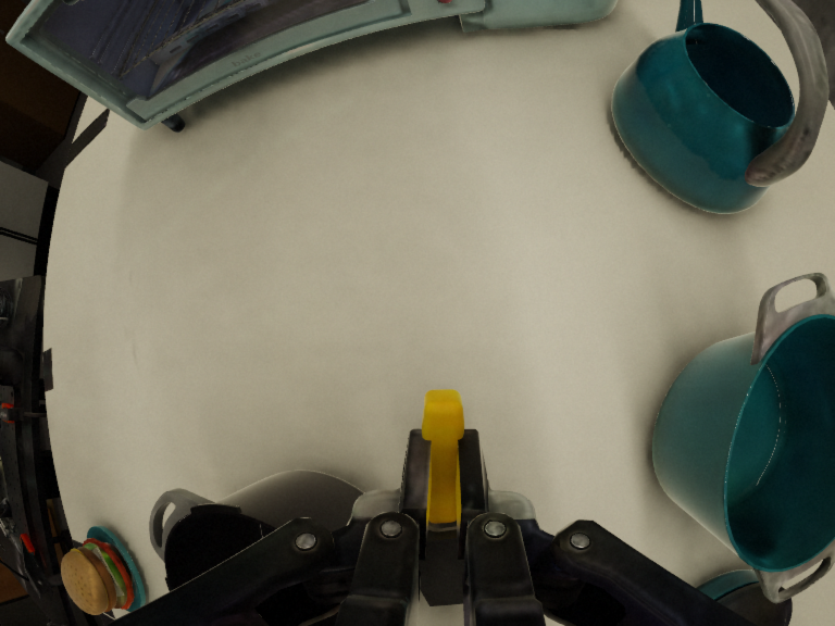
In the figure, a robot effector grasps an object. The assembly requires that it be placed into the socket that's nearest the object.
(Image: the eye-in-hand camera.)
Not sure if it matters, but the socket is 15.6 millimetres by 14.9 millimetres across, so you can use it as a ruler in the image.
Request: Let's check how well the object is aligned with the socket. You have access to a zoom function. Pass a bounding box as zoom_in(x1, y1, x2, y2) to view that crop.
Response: zoom_in(350, 420, 500, 570)
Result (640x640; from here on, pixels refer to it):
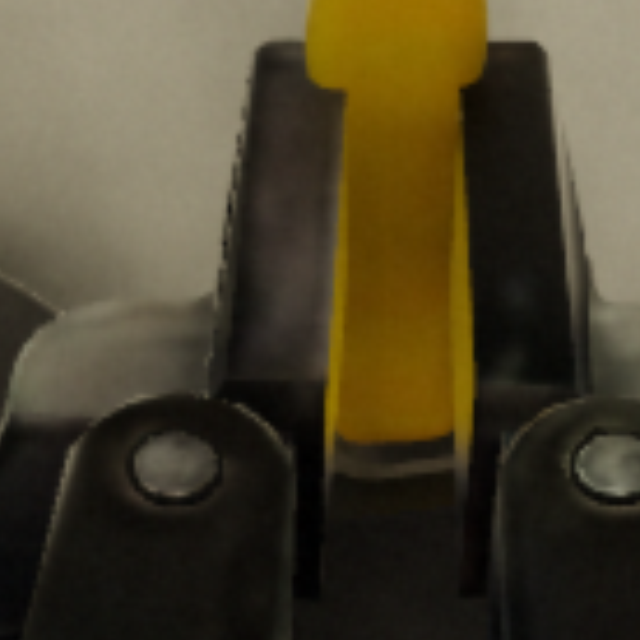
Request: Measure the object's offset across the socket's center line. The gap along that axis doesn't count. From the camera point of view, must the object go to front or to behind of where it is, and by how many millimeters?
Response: To behind, 1.2 mm
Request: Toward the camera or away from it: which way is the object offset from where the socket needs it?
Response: Toward
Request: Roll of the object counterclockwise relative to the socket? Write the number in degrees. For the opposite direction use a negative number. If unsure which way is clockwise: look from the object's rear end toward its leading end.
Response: 4
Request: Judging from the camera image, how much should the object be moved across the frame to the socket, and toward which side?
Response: 2.9 mm toward the right
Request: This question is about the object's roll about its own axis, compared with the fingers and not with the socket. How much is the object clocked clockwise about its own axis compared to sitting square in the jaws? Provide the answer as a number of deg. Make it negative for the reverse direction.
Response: -2
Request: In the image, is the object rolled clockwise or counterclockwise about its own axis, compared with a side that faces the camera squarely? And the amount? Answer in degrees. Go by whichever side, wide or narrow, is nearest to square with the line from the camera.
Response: 2° counterclockwise
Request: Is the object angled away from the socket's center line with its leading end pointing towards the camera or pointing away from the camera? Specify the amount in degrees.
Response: 7° away
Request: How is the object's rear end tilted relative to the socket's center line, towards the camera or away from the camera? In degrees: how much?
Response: 7° towards
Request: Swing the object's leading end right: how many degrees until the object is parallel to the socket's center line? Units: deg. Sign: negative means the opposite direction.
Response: 13
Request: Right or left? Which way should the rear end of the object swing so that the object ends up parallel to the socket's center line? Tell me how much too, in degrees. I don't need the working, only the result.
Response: 13° left
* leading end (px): [391, 408]
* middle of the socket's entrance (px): [423, 400]
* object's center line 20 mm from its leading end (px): [393, 251]
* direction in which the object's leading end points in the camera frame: [0.03, 0.95, 0.32]
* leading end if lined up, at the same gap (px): [419, 389]
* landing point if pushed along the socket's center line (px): [396, 420]
